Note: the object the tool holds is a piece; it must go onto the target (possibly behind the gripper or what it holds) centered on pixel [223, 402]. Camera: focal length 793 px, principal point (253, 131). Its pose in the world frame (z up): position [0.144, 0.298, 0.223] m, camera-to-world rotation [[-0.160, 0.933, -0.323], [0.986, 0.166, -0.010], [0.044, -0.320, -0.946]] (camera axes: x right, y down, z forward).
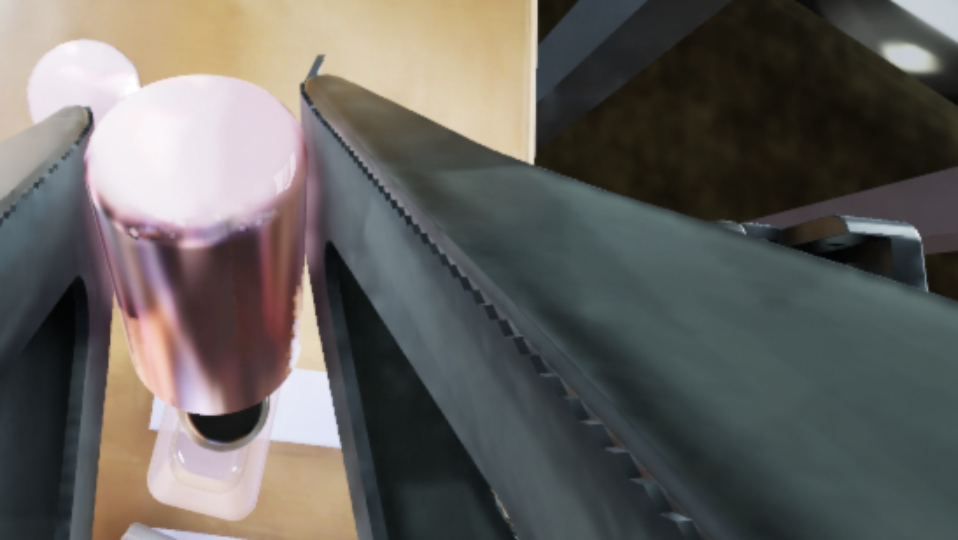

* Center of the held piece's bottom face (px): (216, 334)
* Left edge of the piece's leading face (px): (130, 336)
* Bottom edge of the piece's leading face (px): (211, 416)
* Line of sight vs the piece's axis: 31 degrees
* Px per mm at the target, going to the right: 6.9
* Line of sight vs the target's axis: 0 degrees
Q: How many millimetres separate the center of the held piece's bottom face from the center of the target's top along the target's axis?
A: Unclear when looking along the axis: probably 24 to 37 mm. A side view would help.
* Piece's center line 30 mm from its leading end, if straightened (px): (215, 302)
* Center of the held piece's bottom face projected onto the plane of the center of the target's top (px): (216, 351)
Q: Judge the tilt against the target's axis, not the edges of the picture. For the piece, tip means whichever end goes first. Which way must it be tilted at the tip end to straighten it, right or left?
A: left
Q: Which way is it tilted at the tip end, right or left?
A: right
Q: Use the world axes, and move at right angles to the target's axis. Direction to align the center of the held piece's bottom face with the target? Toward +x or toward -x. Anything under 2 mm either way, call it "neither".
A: +x
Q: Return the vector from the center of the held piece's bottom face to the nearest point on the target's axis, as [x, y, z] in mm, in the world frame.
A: [7.0, 2.3, 0.0]
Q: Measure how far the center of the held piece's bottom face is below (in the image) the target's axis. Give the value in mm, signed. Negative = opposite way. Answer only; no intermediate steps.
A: -7.2
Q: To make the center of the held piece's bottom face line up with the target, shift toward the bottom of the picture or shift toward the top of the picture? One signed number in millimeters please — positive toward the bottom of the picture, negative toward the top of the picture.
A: 7.2
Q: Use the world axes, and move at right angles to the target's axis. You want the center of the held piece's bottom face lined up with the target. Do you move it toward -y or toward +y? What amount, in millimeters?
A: +y, 2.3 mm
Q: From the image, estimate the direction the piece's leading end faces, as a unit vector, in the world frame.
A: [0.43, 0.14, -0.89]
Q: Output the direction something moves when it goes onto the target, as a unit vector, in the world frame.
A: [0.00, 0.00, -1.00]
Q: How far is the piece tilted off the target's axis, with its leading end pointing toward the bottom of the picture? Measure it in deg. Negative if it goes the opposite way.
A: 27
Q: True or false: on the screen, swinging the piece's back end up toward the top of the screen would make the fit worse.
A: True
